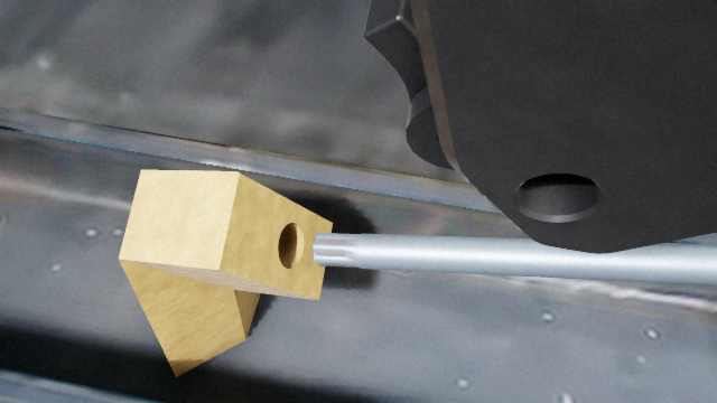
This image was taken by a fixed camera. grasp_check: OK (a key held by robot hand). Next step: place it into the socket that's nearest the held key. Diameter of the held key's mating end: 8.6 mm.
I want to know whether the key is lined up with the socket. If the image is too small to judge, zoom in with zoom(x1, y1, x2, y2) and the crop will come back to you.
zoom(250, 160, 410, 320)
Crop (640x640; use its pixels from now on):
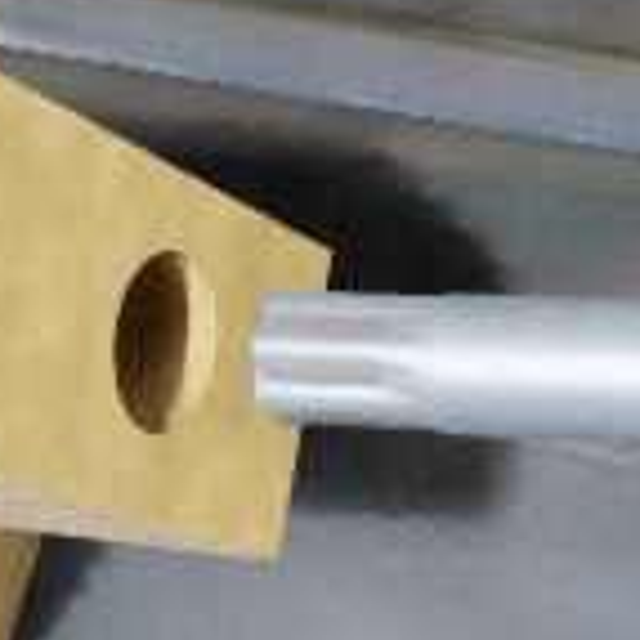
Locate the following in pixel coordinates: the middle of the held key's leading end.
[266, 356]
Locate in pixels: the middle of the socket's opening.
[166, 343]
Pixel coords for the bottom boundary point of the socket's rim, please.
[157, 436]
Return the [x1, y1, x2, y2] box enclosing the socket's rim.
[113, 249, 216, 435]
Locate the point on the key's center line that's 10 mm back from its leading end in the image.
[420, 363]
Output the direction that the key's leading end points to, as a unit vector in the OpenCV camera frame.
[-0.96, -0.02, 0.27]
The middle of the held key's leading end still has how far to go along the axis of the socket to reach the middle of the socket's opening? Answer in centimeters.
0.72 cm
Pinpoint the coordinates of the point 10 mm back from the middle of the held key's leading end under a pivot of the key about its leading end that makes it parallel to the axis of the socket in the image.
[407, 368]
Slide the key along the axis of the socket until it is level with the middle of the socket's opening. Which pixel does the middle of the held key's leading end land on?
[169, 348]
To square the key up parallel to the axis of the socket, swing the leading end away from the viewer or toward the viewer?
away
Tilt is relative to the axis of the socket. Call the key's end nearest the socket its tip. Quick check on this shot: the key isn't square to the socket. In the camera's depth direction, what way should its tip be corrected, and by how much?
Away from the camera, 12°
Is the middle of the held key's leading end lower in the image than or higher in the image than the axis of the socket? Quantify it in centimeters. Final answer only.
0.03 cm lower
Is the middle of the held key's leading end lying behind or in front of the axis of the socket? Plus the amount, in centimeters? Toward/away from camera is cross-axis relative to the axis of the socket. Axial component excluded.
0.05 cm behind
